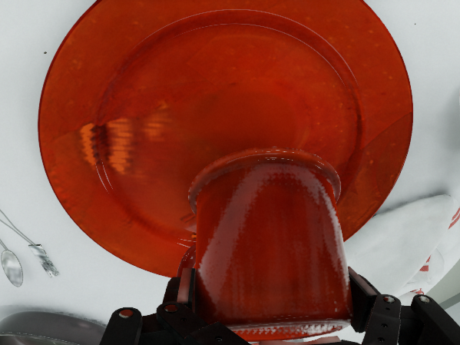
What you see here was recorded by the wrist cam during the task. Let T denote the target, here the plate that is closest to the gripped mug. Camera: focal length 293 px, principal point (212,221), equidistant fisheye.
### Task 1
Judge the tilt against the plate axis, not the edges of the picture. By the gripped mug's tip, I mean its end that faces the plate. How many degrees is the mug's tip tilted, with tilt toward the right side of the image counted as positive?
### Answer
8°

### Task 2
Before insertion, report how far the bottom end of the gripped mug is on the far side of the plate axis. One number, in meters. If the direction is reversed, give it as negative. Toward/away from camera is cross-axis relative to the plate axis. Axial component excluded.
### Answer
0.016

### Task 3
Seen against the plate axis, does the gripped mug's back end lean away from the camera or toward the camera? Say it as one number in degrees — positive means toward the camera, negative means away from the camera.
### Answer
-16

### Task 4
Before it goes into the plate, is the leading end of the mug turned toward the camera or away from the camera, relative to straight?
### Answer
toward

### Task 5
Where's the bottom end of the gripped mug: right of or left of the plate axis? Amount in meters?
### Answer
0.021 m right

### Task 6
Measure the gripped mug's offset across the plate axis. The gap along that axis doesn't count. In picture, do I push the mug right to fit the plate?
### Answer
No
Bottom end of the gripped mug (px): (265,197)
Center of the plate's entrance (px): (222,161)
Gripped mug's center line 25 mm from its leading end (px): (268,234)
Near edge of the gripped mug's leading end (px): (253,146)
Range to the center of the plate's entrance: 18.9 cm
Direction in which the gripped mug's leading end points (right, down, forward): [0.01, -0.88, 0.48]
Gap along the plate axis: 0.025 m
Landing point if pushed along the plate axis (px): (257,173)
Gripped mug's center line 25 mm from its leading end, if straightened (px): (274,226)
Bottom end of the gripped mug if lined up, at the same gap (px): (226,185)
